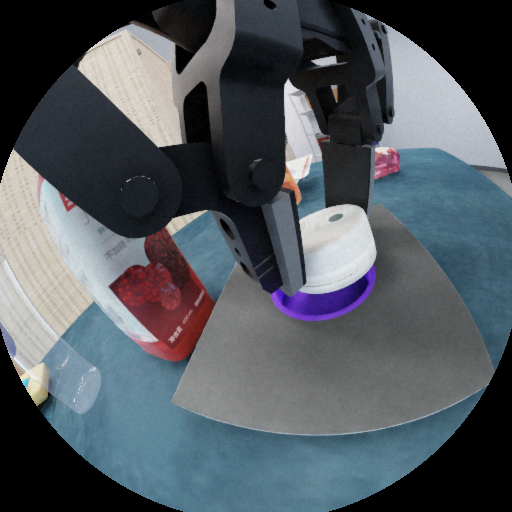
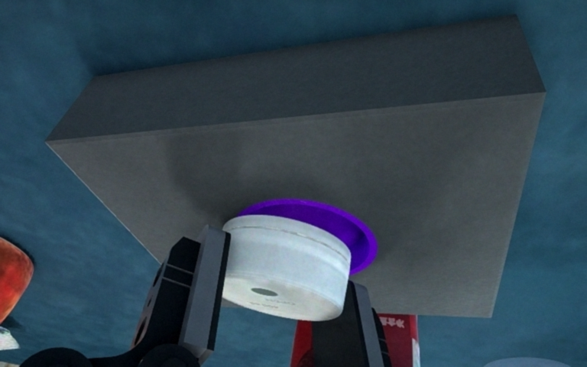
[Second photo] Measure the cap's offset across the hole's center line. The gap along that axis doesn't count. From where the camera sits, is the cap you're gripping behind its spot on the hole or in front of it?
In front

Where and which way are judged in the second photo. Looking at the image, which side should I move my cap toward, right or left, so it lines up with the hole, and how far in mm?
Right, 5.1 mm

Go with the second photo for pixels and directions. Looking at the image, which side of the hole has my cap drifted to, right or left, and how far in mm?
Left, 5.1 mm

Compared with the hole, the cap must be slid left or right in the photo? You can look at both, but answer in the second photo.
Right

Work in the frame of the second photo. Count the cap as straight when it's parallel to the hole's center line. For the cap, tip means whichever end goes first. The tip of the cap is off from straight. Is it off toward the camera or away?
toward

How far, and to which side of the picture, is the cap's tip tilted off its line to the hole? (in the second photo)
3° to the right

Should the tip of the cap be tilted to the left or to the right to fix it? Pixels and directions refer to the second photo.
The tip should be tilted to the left.
